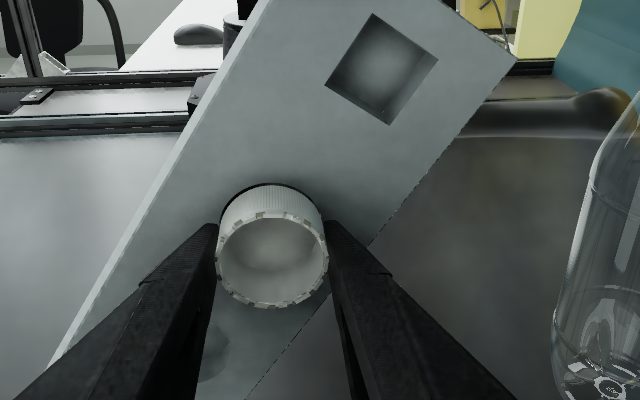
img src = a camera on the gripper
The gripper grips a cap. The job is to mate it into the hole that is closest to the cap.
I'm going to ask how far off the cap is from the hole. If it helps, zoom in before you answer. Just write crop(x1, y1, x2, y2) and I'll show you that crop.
crop(190, 120, 400, 330)
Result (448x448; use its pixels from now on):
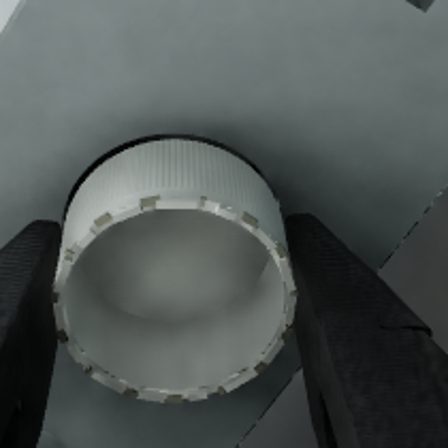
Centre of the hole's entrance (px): (173, 231)
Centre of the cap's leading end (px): (174, 231)
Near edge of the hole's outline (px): (172, 133)
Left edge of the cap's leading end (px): (66, 233)
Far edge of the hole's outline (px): (174, 321)
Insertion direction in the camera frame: [-0.08, -0.48, 0.87]
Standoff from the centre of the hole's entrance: 0.0026 m
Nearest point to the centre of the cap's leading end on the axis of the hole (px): (173, 241)
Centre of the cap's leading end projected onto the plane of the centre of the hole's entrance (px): (174, 221)
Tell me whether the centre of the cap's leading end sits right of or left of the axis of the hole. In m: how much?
Right, 0.0002 m
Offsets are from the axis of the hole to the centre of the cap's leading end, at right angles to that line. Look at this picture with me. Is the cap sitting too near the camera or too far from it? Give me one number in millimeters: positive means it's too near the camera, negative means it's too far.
+1.6 mm
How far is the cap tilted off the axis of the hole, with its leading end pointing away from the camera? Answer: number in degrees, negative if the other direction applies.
1
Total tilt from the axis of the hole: 1 degree
